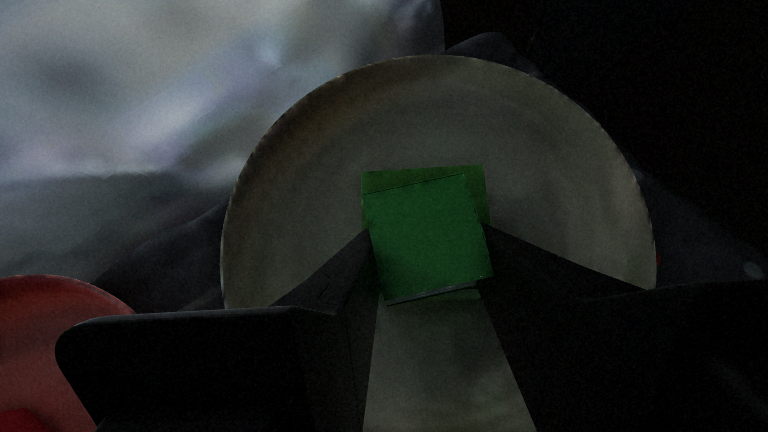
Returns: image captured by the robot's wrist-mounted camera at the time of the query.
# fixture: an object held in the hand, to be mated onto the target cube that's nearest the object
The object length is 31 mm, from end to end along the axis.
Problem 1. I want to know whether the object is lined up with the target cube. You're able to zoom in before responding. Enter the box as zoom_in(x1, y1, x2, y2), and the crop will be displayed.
zoom_in(280, 80, 610, 410)
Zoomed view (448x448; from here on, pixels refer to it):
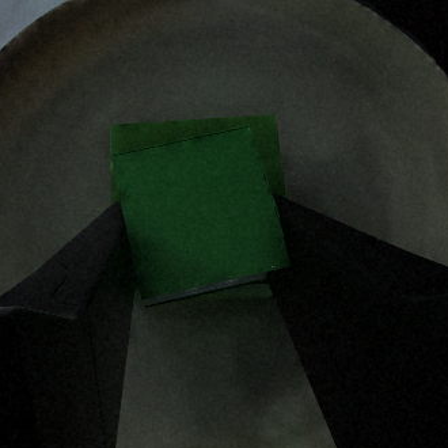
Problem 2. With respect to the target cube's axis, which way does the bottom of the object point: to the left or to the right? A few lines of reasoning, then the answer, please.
Bottom at [189, 237]
30 mm back along its center line: [199, 207]
If it were straight, that would be at [188, 206]
The difference has a component of 10.2 px to the right
At about 4.9 px/mm, that's 10.2 / 4.9 = 2.1 mm
Its top leans asin(2.1 / 30) = 4° that way, so its bottom points to the left
Answer: Left
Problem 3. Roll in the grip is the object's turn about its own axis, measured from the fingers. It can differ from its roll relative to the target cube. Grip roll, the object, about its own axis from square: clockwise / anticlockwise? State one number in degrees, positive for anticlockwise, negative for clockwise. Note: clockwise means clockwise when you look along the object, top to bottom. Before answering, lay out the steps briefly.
Across its bottom, its midline runs from [132, 249] to [245, 224]
Square in the fingers, that would run from [131, 240] to [247, 233]
So it's rolled about 10° anticlockwise
Answer: 10
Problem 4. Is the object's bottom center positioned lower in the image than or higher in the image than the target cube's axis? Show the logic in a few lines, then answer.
Bottom at [189, 237], target cube at [197, 197]
Gap along the axis ≈ 3.6 mm
Pushed straight on, it lands at [189, 239]
Its miss has a component of 42.5 px toward the bottom of the picture
Scale that way ≈ 3.49 px/mm
Offset = 42.5 / 3.49 = 12.2 mm
Answer: Lower
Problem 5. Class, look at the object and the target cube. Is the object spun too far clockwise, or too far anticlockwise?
anticlockwise
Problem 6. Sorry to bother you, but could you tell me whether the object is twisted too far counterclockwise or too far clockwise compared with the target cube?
Counterclockwise
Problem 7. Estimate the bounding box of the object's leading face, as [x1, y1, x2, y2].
[120, 171, 262, 308]
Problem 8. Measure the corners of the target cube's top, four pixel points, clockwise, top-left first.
[110, 123], [276, 112], [298, 283], [110, 289]
